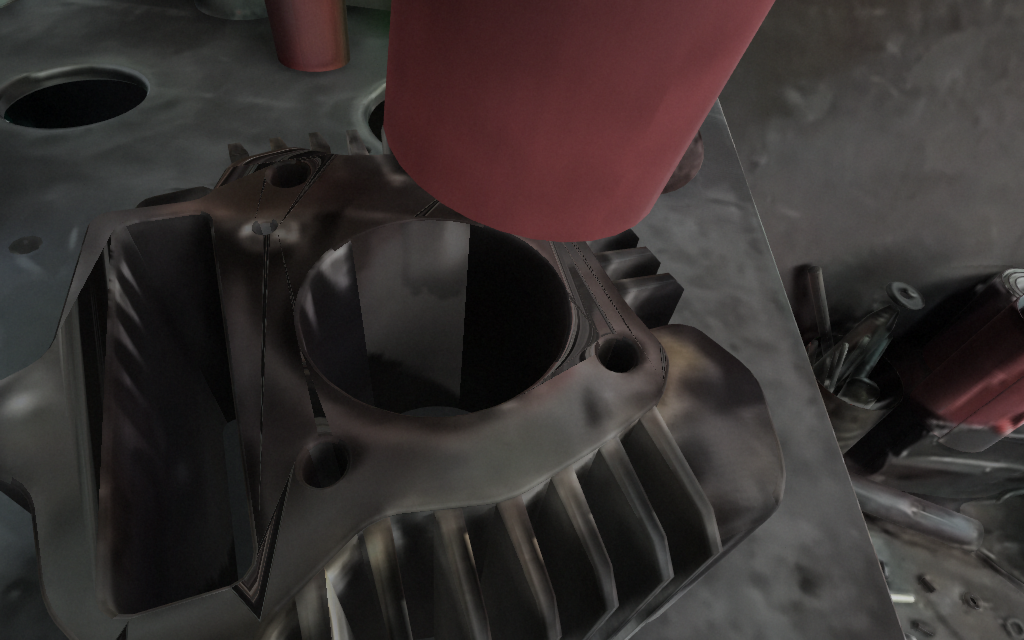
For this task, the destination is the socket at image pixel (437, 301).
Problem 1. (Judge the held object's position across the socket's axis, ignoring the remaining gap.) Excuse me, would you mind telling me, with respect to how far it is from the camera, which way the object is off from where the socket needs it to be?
Too far from the camera
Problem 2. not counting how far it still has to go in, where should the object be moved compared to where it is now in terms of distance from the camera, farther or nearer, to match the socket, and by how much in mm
nearer, 13.1 mm
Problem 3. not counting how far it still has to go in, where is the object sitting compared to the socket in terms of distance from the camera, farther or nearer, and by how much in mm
farther, 13.1 mm
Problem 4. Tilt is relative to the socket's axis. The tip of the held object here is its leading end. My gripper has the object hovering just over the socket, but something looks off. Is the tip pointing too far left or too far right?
Too far left.
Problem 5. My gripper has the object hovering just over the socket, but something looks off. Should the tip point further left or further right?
Further right.
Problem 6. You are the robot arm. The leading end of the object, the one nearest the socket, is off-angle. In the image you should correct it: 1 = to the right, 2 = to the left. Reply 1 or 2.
1
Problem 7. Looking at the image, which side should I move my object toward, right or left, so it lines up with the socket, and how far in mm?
Left, 13.2 mm
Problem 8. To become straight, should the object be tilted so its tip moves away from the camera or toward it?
It should be tilted so its tip moves toward the camera.
